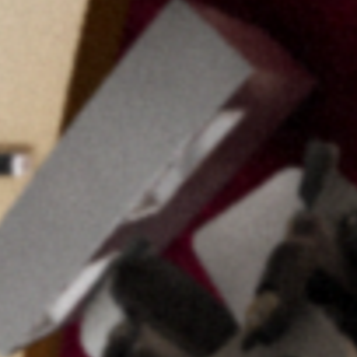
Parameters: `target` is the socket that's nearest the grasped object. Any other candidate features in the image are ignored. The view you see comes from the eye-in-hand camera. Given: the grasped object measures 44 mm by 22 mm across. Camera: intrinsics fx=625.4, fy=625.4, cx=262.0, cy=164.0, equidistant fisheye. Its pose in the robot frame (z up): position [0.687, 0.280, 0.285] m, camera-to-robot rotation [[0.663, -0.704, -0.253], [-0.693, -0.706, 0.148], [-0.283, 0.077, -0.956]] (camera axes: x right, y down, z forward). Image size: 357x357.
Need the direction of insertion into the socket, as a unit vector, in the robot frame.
[0.00, 1.00, 0.00]

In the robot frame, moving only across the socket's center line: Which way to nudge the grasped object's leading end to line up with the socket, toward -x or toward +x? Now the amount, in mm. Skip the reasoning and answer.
7.5 mm -x

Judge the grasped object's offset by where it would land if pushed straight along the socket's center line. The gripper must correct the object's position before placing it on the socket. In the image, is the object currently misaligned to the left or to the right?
To the right

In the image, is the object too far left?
No

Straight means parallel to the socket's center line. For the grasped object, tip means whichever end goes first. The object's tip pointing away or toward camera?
away

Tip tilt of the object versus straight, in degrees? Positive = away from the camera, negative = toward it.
+10°

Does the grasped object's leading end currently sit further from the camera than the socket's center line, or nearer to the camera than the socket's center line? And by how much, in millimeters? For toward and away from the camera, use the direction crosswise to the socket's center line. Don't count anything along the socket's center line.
Unclear from this view: somewhere between 23.0 mm nearer and 1.0 mm nearer. A closer look or another angle would help.

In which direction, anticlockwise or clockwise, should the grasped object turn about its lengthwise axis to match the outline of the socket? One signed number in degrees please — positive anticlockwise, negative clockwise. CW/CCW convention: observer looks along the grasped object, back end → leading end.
16

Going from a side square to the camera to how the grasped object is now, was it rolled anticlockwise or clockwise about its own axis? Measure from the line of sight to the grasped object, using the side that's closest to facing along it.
anticlockwise

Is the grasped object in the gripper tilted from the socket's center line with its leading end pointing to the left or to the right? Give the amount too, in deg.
10° right

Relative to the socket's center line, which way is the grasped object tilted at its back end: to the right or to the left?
left

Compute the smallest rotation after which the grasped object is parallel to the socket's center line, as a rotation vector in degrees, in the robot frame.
[13, 0, 6]

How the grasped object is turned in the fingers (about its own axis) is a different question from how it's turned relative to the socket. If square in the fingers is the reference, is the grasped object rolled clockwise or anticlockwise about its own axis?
clockwise

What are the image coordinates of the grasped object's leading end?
(248, 206)

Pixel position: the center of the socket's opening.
(185, 165)

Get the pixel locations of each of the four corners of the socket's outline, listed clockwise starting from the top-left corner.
(215, 119), (238, 118), (160, 205), (131, 214)

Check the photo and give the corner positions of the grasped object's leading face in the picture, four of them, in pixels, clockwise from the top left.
(189, 234), (292, 163), (303, 179), (209, 244)

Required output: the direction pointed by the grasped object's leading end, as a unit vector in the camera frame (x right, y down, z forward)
[-0.53, -0.78, 0.33]

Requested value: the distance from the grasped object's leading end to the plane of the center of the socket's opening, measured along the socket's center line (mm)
26.3

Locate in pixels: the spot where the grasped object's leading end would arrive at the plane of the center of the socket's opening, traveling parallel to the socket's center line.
(195, 151)
